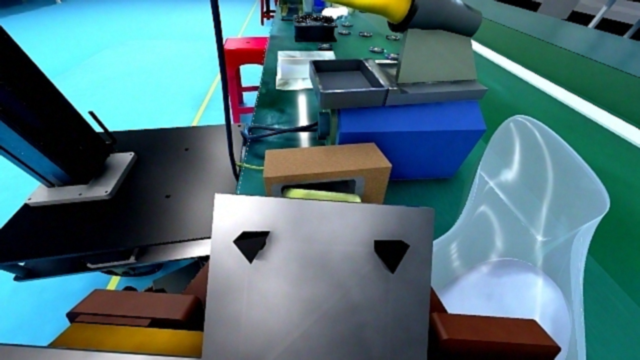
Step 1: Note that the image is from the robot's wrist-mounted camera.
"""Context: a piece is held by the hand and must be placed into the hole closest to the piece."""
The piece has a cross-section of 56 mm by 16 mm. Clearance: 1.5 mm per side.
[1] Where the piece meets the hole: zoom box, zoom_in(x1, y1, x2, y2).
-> zoom_in(260, 120, 410, 270)
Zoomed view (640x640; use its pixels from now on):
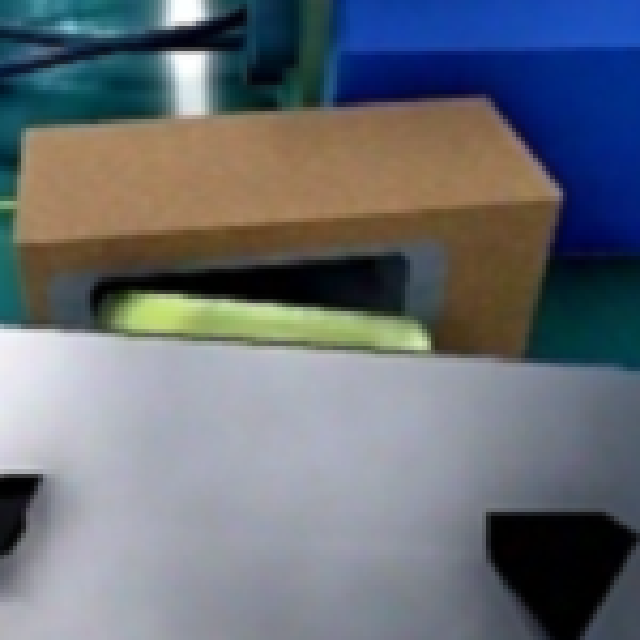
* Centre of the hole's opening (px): [253, 307]
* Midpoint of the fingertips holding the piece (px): [249, 456]
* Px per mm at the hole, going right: 5.4
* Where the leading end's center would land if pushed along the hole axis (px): [254, 297]
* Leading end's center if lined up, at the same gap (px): [261, 343]
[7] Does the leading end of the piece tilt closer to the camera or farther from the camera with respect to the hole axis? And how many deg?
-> Farther, 3 degrees
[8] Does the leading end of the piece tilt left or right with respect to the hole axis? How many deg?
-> Right, 13 degrees
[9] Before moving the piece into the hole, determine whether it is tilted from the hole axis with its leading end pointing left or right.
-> Right
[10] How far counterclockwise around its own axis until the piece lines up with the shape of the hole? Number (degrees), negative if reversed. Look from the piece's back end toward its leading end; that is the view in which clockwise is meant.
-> 3
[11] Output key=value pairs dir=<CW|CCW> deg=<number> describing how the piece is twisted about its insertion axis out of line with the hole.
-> dir=CW deg=3
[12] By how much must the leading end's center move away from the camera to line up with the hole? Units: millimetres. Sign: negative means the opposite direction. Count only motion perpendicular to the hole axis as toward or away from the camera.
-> 2.3
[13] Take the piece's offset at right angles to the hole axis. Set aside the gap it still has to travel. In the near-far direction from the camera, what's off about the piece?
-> It's too near the camera.
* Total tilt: 13 degrees
